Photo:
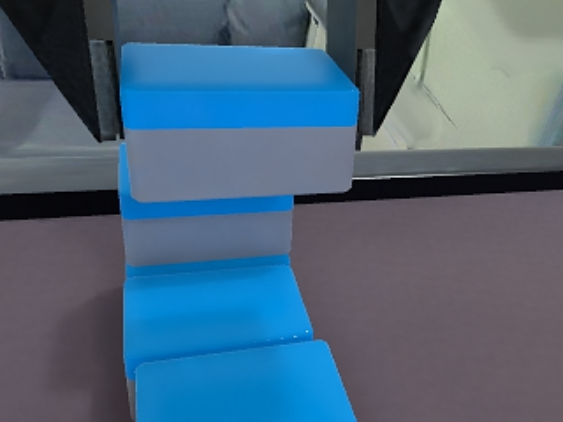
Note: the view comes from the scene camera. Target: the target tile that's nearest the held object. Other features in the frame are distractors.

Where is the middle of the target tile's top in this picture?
(217, 303)
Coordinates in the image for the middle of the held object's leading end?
(239, 167)
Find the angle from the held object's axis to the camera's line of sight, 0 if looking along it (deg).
65°
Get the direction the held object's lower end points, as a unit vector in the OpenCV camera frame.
[-0.12, 0.85, 0.51]
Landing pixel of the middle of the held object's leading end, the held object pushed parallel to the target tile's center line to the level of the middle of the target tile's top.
(238, 306)
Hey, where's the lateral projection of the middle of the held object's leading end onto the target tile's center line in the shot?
(214, 163)
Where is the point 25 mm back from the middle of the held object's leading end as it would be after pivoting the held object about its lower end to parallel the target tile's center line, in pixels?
(239, 72)
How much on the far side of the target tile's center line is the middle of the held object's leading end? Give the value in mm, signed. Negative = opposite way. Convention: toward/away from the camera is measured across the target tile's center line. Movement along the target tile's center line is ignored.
-1.8
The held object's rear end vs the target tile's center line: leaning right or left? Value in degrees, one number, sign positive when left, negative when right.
+1
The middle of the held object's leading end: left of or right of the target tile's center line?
right
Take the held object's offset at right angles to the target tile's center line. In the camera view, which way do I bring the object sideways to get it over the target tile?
To the left
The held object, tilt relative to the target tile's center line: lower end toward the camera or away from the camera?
toward
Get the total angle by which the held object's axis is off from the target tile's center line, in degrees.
2°
